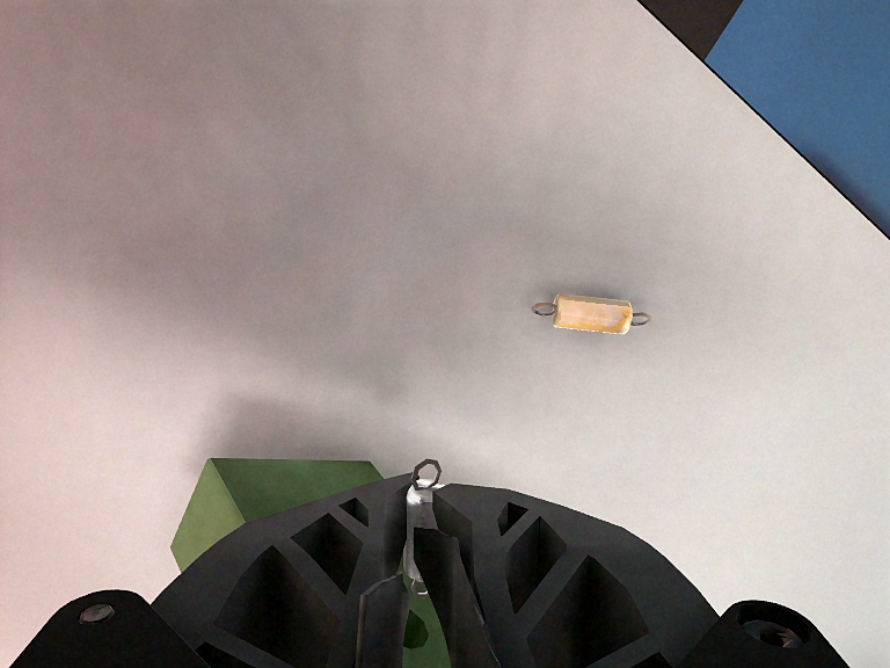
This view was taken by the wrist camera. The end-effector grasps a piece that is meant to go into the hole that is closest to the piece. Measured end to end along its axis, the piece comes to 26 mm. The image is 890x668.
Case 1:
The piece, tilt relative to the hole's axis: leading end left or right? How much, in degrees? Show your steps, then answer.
Leading end at [425, 598]
20 mm back along its center line: [426, 493]
If it were straight, that would be at [477, 505]
The difference has a component of 50.3 px left
At about 6.11 px/mm, that's 50.3 / 6.11 = 8.2 mm
Its rear end leans asin(8.2 / 20) = 24° that way, so its leading end points right
So: right, 24 degrees
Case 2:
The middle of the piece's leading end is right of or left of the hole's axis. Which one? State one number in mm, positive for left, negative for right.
-1.1
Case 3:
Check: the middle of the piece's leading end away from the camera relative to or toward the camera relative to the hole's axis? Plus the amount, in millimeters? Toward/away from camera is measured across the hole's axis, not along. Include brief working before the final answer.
Leading end at [425, 598], hole at [402, 625]
Gap along the axis ≈ 4.0 mm
Pushed straight in, it lands at [415, 615]
Its miss has a component of 15.8 px away from the camera
Scale that way ≈ 3.69 px/mm
Offset = 15.8 / 3.69 = 4.3 mm
So: away, 4.3 mm
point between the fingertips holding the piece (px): [425, 525]
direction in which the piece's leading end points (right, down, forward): [-0.01, 0.96, 0.28]
